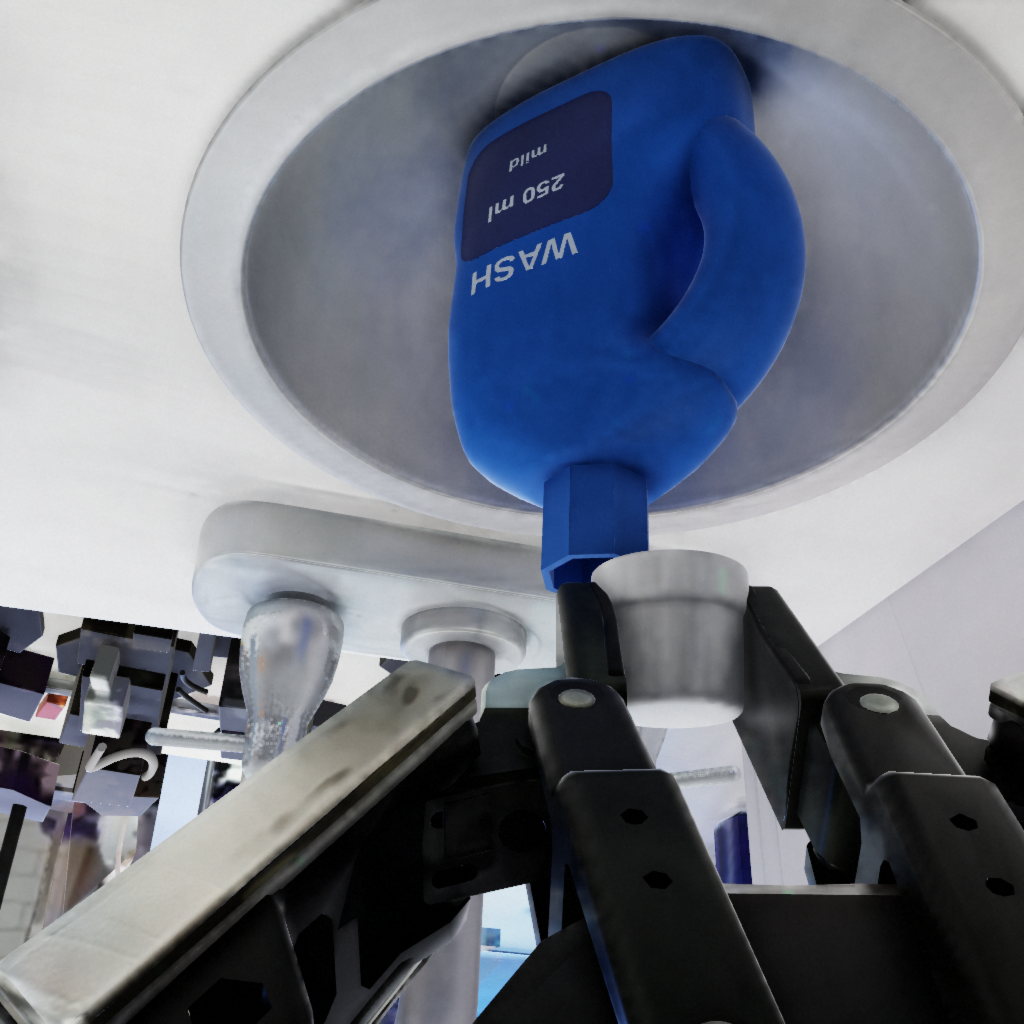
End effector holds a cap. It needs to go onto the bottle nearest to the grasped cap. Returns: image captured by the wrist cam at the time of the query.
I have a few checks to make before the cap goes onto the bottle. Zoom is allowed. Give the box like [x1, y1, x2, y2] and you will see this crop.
[500, 340, 980, 820]
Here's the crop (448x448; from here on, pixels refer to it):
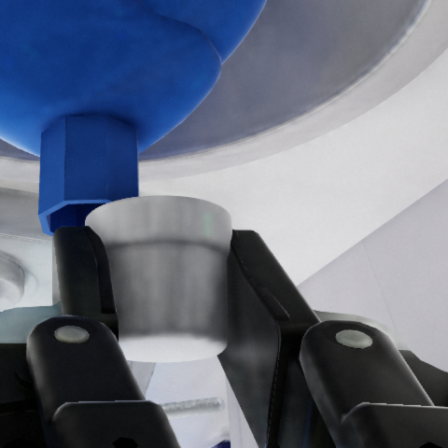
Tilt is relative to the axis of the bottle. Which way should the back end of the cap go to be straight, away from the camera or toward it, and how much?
Toward the camera, 7 degrees.
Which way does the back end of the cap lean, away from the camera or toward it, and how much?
Away from the camera, 7 degrees.
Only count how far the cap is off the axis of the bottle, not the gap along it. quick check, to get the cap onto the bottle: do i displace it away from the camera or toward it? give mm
away from the camera, 13 mm
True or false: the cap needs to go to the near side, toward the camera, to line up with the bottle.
False
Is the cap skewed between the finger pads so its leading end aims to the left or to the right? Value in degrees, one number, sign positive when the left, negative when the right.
-1
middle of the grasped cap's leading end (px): (157, 220)
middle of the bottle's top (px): (89, 223)
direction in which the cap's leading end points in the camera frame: [0.03, -0.92, 0.39]
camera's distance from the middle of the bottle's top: 18.6 cm
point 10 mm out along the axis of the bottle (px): (90, 271)
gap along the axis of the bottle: 6 mm
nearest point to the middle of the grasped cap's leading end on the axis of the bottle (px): (90, 251)
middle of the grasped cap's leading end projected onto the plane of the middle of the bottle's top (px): (156, 190)
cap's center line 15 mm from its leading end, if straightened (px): (161, 300)
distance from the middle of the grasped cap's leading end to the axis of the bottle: 18 mm
